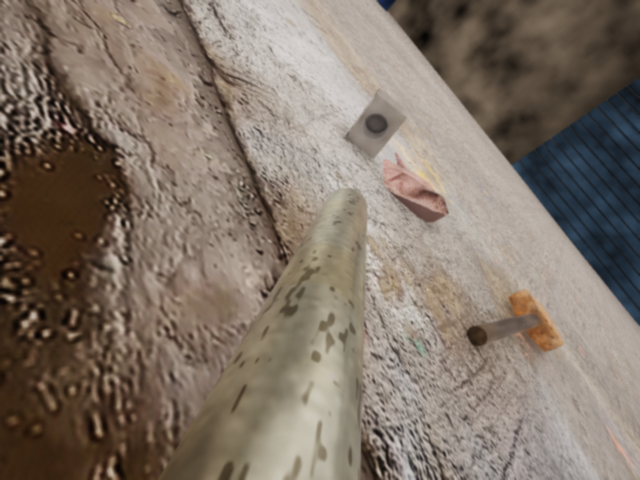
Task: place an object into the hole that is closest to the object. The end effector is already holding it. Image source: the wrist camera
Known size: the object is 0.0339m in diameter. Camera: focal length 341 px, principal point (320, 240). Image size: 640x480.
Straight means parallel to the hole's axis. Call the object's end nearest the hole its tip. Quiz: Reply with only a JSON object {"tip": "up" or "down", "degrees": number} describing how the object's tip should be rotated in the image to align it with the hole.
{"tip": "up", "degrees": 15}
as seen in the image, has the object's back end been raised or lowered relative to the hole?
it's been raised.
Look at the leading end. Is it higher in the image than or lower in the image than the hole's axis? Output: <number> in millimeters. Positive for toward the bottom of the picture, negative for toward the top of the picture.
-0.6
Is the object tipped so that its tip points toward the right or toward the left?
Its tip points toward the left.
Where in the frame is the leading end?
(345, 208)
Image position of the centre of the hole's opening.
(375, 126)
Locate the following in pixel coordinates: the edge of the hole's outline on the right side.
(387, 127)
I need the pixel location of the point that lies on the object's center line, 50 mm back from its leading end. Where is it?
(341, 225)
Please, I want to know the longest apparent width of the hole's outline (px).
26 px
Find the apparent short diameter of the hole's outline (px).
25 px
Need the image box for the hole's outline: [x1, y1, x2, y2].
[362, 113, 387, 138]
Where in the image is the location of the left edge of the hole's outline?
(362, 125)
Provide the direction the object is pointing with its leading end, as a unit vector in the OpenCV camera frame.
[0.14, -0.31, 0.94]
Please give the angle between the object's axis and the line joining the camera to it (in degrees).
13 degrees
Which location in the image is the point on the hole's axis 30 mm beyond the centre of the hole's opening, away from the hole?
(373, 132)
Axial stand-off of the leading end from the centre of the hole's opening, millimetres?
Can't tell exactly when looking along the axis: about 214 to 266 mm. A side view would help.
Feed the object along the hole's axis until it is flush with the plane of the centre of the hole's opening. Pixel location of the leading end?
(375, 126)
